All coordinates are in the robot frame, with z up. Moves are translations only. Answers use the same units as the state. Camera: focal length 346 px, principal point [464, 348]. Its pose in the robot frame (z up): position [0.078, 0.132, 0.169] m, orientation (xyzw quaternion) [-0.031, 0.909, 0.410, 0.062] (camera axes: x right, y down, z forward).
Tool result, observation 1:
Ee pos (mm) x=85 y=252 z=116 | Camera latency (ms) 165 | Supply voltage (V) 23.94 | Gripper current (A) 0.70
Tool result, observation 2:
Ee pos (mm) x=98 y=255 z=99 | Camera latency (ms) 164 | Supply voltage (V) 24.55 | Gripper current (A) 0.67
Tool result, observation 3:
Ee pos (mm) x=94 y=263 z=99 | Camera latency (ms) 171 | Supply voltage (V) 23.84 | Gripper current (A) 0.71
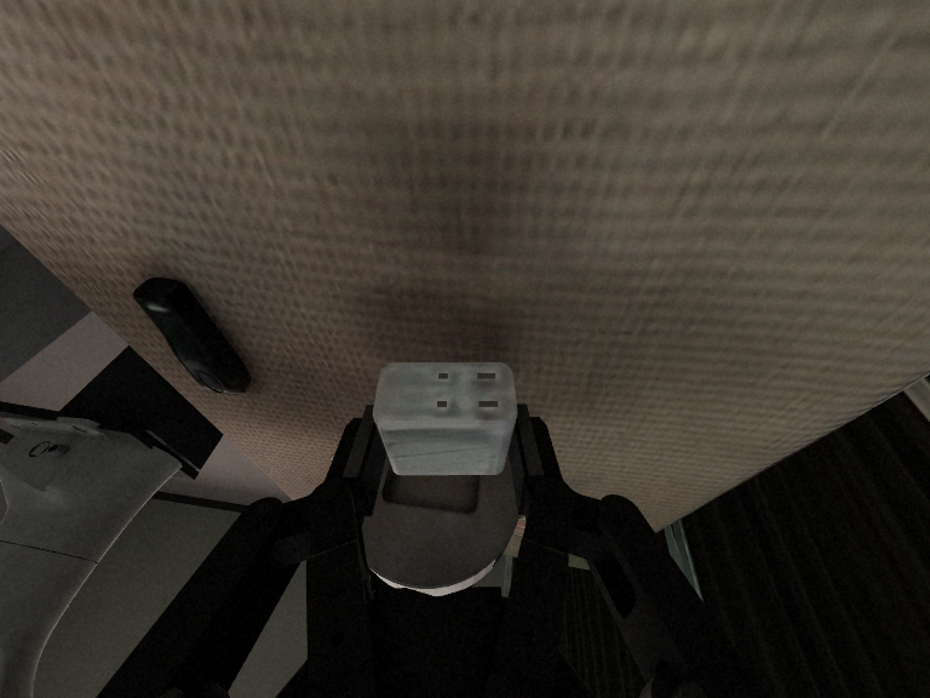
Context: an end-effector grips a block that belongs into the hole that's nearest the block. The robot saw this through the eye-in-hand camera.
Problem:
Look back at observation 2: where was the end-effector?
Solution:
x=98 y=255 z=99

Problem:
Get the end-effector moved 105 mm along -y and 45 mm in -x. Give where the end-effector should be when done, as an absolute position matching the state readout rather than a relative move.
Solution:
x=49 y=158 z=99

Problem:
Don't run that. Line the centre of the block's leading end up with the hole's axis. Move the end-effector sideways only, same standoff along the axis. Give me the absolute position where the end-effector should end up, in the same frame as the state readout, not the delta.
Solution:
x=106 y=263 z=95
